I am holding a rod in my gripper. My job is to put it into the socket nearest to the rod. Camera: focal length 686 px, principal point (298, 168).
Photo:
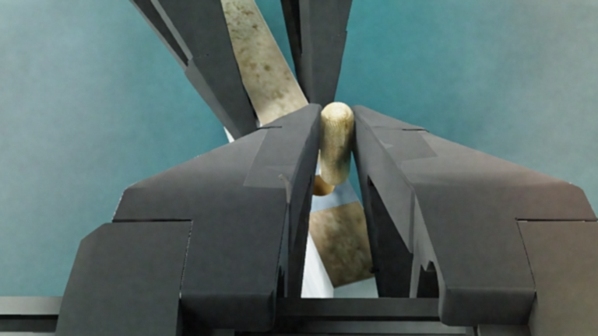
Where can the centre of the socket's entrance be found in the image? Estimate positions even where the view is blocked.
(319, 185)
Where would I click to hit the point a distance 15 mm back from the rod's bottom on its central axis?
(336, 139)
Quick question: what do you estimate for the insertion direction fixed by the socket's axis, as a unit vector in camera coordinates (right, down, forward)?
[0.00, 0.71, 0.71]
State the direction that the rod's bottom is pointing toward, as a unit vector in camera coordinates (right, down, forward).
[0.01, 0.62, 0.78]
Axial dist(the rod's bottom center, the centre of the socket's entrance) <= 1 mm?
no
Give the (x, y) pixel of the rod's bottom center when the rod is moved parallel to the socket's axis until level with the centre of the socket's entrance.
(334, 186)
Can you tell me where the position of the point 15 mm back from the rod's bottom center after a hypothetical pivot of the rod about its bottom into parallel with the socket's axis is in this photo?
(336, 134)
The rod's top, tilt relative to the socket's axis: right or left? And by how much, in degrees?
0°
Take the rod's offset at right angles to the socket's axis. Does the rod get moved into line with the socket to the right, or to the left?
left
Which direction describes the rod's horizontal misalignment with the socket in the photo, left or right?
Right
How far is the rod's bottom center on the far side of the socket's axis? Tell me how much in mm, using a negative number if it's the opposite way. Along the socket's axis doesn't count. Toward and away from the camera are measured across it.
0.0
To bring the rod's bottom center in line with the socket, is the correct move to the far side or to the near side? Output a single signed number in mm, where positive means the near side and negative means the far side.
0.0
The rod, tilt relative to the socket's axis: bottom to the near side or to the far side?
far side
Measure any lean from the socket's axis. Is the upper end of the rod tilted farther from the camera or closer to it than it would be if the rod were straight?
closer
